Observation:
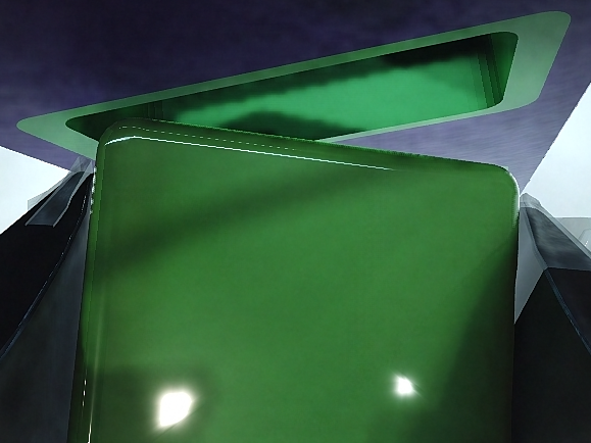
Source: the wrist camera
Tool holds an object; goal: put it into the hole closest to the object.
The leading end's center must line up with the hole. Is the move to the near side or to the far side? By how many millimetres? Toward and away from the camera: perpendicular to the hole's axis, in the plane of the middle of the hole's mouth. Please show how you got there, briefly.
Leading end at (303, 155), hole at (299, 113)
Gap along the axis ≈ 4.8 mm
Pushed straight in, it lands at (298, 114)
Its miss has a component of 1.3 px to the far side
Scale that way ≈ 2.79 px/mm
Offset = 1.3 / 2.79 = 0.5 mm
Answer: Near side, 0.5 mm
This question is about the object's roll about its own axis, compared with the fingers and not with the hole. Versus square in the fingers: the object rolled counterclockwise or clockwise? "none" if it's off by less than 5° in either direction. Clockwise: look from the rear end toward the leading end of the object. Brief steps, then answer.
Across its leading end, its midline runs from (104, 130) to (468, 176)
Square in the fingers, that would run from (109, 140) to (490, 170)
So it's rolled about 15° clockwise
Answer: Clockwise
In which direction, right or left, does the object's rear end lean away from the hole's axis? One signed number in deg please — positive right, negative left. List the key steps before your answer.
Leading end at (303, 155)
30 mm back along its center line: (285, 431)
If it were straight, that would be at (338, 434)
The difference has a component of 53.5 px left
At about 9.49 px/mm, that's 53.5 / 9.49 = 5.6 mm
Its rear end leans asin(5.6 / 30) = 11° that way, so its leading end points right
Answer: -11
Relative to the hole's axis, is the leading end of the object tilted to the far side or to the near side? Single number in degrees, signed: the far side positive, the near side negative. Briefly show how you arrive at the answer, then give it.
If it were straight, the object would be seen about 75° from end-on
It's seen about 80° from end-on
Its rear end leans 80 - 75 = 5° to the far side, so its leading end points to the near side
Answer: -5
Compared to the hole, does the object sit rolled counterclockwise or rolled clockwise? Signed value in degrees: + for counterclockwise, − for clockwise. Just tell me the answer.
-31
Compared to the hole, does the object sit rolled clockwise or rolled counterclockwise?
Clockwise
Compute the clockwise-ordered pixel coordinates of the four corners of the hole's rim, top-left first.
(54, 121), (521, 27), (501, 106), (157, 168)
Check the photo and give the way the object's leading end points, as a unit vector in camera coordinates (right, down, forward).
[0.07, -0.99, 0.11]
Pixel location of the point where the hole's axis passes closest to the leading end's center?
(304, 154)
